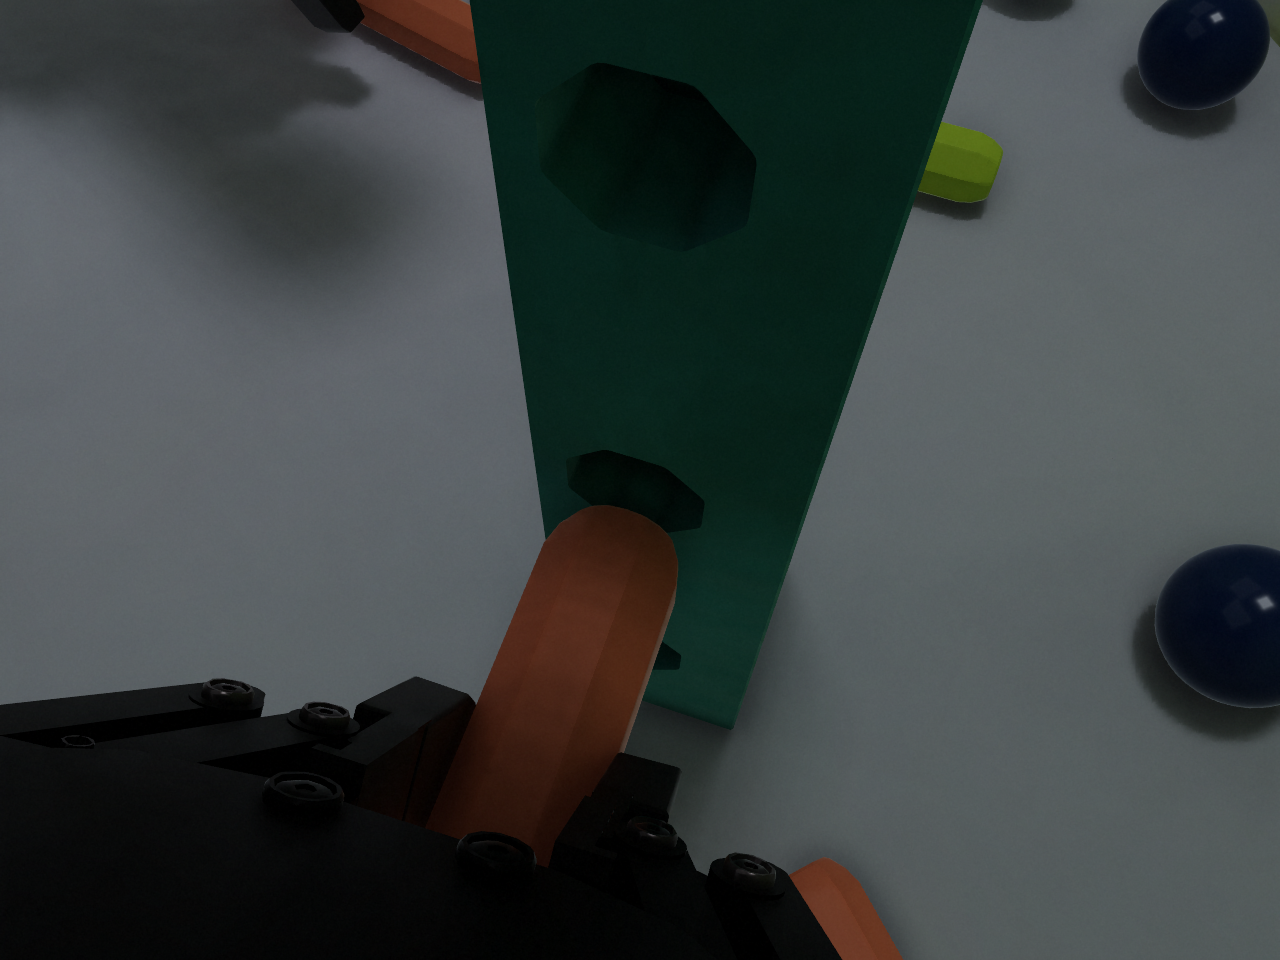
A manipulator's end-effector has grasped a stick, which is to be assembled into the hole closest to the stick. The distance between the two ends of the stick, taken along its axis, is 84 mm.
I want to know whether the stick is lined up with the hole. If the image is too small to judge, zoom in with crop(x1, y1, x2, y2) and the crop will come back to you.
crop(360, 370, 870, 880)
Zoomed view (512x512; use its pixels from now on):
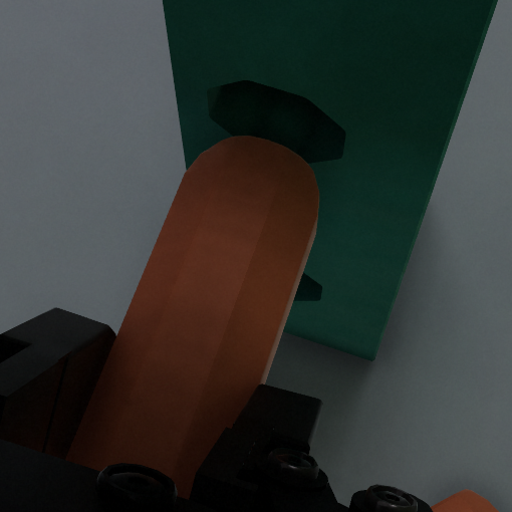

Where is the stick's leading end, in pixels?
[267, 160]

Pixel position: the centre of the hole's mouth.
[275, 124]

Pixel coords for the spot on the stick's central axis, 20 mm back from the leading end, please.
[217, 292]

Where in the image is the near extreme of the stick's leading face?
[276, 138]

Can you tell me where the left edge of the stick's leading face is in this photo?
[214, 140]

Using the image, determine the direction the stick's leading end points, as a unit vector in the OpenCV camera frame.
[0.32, -0.83, 0.45]

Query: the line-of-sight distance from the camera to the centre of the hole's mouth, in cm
14.8 cm

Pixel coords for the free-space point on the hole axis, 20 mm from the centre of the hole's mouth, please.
[225, 253]

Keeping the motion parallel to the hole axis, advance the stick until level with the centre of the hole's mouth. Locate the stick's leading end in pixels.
[277, 133]

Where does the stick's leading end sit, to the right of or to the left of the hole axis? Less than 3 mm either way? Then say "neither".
neither

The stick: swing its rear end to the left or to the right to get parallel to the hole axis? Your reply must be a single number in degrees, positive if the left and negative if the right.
0

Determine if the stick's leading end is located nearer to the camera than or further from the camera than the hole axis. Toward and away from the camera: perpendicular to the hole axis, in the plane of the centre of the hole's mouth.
Further
